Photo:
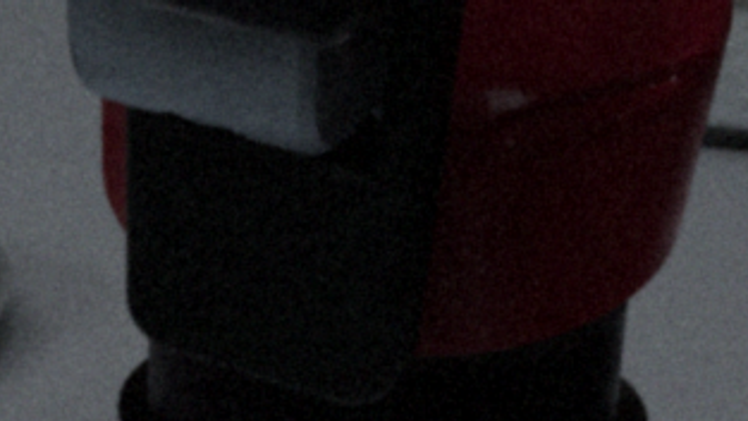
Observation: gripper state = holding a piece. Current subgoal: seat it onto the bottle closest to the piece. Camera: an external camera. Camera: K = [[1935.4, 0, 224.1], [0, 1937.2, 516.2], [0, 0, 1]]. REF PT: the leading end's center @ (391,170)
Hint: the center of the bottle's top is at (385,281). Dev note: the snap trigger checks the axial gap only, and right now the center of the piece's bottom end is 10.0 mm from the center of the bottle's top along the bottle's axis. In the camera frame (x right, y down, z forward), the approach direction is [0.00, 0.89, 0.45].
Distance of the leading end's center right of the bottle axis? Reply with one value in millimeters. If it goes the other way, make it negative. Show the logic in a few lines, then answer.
Leading end at (391,170), bottle at (385,281)
Gap along the axis ≈ 10.0 mm
Pushed straight on, it lands at (386,281)
Its miss has a component of 1.1 px right
Scale that way ≈ 11.39 px/mm
Offset = 1.1 / 11.39 = 0.1 mm
So: 0.1
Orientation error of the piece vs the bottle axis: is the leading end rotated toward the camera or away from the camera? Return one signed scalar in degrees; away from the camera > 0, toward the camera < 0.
18
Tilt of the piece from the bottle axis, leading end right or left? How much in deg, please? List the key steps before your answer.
Leading end at (391,170)
10 mm back along its center line: (403,69)
If it were straight, that would be at (396,53)
The difference has a component of 7.2 px right
At about 12.12 px/mm, that's 7.2 / 12.12 = 0.6 mm
Its back end leans asin(0.6 / 10) = 3° that way, so its leading end points left
So: left, 3 degrees
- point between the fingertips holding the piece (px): (384,204)
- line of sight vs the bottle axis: 71 degrees
